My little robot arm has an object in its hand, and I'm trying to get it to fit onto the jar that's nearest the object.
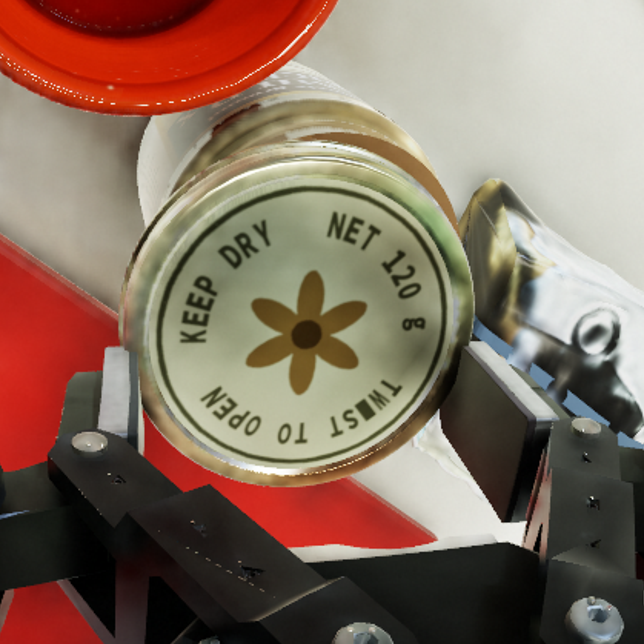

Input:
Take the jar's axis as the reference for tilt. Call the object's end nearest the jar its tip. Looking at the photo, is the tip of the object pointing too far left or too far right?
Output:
It's pointing too far right.
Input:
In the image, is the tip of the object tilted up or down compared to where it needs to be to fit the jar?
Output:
down
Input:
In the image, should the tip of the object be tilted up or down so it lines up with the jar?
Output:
up
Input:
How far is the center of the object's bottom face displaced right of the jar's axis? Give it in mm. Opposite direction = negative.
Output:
-10.7
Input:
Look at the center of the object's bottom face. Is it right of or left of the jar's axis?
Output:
Left
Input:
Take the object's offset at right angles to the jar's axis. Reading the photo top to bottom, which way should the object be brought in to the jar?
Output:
Toward the top
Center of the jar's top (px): (326, 277)
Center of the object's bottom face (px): (298, 318)
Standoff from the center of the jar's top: 16.6 mm
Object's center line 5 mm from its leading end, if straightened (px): (304, 330)
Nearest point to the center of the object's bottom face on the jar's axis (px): (348, 310)
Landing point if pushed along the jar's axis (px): (280, 284)
